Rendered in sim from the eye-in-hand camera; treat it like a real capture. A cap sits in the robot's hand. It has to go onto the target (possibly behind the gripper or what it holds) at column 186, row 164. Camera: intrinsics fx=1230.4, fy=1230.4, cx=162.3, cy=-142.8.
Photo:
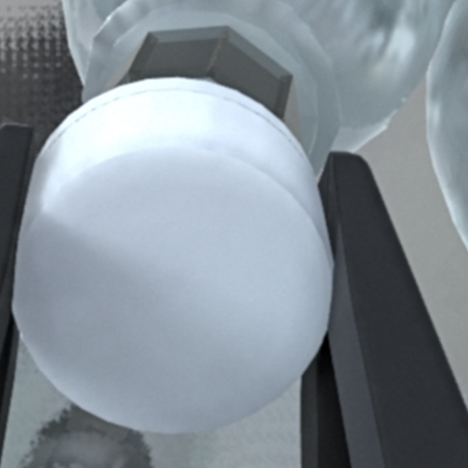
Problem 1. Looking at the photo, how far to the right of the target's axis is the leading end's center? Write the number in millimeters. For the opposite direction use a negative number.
+0.3
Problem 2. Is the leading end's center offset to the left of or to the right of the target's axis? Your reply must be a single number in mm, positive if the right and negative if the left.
+0.3
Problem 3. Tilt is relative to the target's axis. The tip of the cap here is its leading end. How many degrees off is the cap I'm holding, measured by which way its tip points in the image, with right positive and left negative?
-9°
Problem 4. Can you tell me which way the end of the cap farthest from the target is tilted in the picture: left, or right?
Right
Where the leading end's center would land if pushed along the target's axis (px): (188, 169)
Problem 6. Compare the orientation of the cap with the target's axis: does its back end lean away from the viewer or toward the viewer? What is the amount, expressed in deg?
5 degrees toward
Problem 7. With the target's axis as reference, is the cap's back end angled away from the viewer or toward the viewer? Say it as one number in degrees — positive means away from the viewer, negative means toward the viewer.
-5
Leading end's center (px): (172, 213)
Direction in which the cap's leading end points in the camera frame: [0.01, -0.21, 0.98]
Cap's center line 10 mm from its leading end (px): (172, 269)
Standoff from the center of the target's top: 8.8 mm
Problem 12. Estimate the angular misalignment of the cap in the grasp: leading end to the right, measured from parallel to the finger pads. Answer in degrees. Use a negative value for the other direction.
0
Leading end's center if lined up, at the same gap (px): (170, 208)
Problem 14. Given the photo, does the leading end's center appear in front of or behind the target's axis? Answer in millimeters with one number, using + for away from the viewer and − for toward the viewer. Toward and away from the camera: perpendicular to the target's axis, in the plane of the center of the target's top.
+0.5
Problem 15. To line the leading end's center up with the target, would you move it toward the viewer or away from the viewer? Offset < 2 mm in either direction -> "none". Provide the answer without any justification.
none
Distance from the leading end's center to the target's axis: 0.6 mm
